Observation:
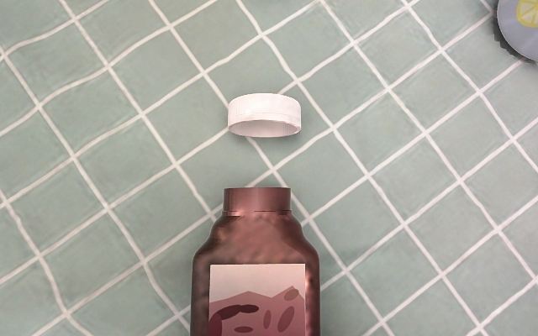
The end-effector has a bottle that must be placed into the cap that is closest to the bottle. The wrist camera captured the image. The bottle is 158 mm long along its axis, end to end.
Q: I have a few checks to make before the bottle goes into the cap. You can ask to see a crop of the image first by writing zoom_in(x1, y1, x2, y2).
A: zoom_in(100, 6, 430, 336)
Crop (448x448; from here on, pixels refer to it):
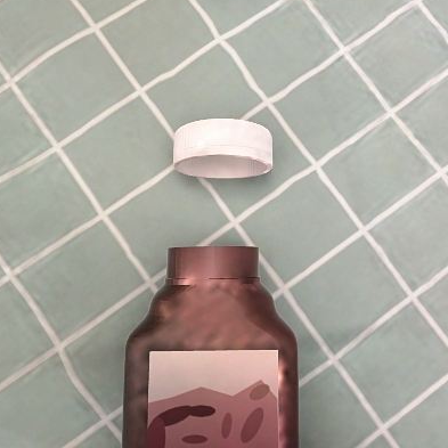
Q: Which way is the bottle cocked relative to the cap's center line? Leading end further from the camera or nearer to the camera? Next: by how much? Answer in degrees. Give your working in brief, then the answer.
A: Leading end at (213, 247)
50 mm back along its center line: (213, 379)
If it were straight, that would be at (212, 378)
The difference has a component of 0.9 px nearer to the camera
At about 0.91 px/mm, that's 0.9 / 0.91 = 1.0 mm
Its back end leans asin(1.0 / 50) = 1° that way, so its leading end points further from the camera
=> 1 deg further
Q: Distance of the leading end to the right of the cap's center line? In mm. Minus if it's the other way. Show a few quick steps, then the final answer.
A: Leading end at (213, 247), cap at (223, 168)
Gap along the axis ≈ 32.9 mm
Pushed straight in, it lands at (214, 166)
Its miss has a component of 9.0 px to the left
Scale that way ≈ 2.44 px/mm
Offset = 9.0 / 2.44 = 3.7 mm
=> -3.7
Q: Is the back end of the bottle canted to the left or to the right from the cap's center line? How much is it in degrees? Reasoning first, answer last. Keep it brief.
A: Leading end at (213, 247)
50 mm back along its center line: (213, 379)
If it were straight, that would be at (212, 378)
The difference has a component of 1.6 px to the right
At about 2.61 px/mm, that's 1.6 / 2.61 = 0.6 mm
Its back end leans asin(0.6 / 50) = 1° that way, so its leading end points to the left
=> 1 deg right
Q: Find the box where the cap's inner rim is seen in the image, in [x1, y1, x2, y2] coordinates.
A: [178, 156, 267, 177]
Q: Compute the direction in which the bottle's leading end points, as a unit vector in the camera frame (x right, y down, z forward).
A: [-0.01, -0.99, 0.12]
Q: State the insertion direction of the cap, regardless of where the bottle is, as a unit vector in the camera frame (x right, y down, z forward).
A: [0.01, -1.00, 0.10]
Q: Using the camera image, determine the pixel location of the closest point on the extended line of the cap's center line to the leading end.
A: (222, 248)
